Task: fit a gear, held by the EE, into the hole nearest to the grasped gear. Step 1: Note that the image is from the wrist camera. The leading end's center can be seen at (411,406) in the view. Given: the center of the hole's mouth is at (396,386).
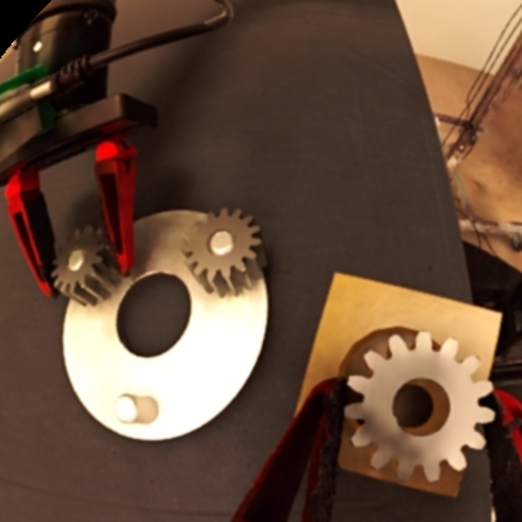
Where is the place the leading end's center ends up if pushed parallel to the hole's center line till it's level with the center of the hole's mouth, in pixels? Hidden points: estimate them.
(411,405)
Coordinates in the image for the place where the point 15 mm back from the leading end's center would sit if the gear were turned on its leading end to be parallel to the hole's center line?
(412,409)
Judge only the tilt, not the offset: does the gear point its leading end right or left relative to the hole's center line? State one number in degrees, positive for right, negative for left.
-5
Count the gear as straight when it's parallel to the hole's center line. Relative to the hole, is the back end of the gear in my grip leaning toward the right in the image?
Yes
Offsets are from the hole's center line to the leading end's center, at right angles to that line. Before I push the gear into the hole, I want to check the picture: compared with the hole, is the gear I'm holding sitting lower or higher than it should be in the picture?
lower
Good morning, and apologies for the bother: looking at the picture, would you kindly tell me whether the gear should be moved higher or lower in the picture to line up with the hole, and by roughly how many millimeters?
Higher, by 7.0 mm
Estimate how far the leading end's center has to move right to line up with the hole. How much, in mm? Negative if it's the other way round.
-5.5
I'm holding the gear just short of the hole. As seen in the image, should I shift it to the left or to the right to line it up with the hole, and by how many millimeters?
To the left, 5.5 mm
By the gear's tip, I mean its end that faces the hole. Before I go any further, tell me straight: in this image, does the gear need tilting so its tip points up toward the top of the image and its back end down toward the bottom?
Yes
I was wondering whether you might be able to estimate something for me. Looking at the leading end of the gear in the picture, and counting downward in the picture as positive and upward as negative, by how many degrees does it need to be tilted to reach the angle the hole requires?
-3°
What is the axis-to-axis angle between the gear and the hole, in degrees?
6
